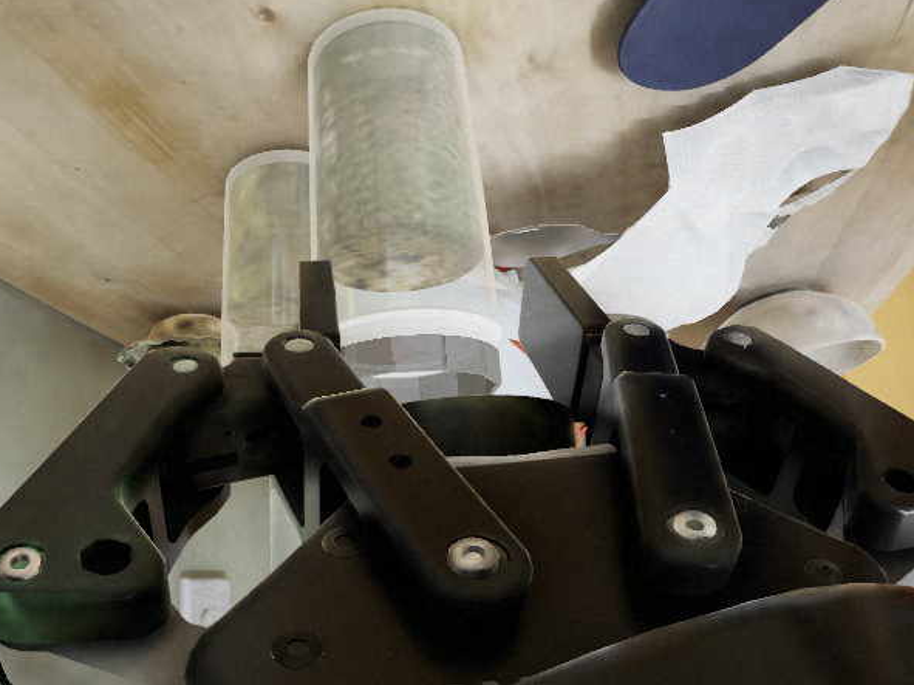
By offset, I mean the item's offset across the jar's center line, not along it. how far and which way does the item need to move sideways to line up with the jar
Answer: 8 mm left

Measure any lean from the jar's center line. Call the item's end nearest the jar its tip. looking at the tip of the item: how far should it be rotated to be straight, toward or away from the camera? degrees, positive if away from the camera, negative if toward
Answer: -3.1°

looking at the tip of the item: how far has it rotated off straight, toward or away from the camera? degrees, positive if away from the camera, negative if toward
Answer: +3.1°

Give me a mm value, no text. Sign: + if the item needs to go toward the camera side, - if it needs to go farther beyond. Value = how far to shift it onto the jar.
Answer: -28

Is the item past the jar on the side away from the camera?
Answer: No

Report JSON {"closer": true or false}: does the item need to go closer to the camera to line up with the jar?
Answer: {"closer": false}
